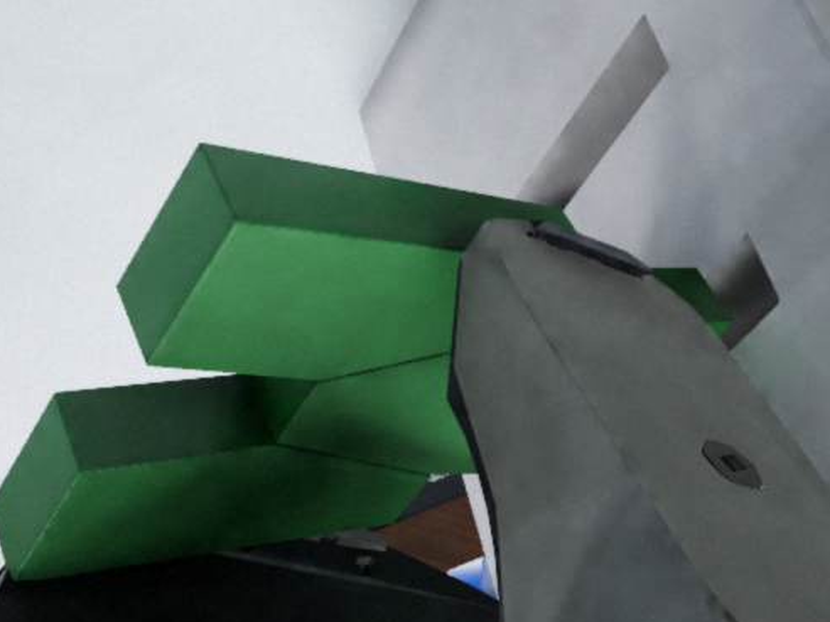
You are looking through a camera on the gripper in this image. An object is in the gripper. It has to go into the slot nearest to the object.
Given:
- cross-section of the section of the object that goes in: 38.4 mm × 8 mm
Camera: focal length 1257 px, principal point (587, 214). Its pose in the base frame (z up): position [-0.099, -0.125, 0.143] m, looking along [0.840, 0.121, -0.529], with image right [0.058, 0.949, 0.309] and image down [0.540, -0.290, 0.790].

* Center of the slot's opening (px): (667, 366)
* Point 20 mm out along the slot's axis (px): (516, 369)
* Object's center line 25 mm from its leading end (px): (481, 373)
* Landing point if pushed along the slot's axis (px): (669, 370)

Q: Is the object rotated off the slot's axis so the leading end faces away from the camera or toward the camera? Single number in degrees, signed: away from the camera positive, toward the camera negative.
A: 13

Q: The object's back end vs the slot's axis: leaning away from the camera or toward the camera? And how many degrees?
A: Toward, 13 degrees

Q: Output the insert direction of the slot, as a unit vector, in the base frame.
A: [0.54, 0.84, 0.00]

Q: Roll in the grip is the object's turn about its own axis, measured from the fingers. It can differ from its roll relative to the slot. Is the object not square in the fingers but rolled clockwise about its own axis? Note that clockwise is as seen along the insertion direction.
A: No
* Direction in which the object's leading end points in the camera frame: [0.68, 0.08, 0.73]

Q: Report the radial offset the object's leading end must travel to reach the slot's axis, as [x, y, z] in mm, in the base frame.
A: [0.1, -0.1, -0.6]

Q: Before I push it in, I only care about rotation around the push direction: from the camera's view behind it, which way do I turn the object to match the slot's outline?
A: Clockwise

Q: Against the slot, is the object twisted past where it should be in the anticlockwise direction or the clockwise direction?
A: anticlockwise
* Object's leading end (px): (646, 371)
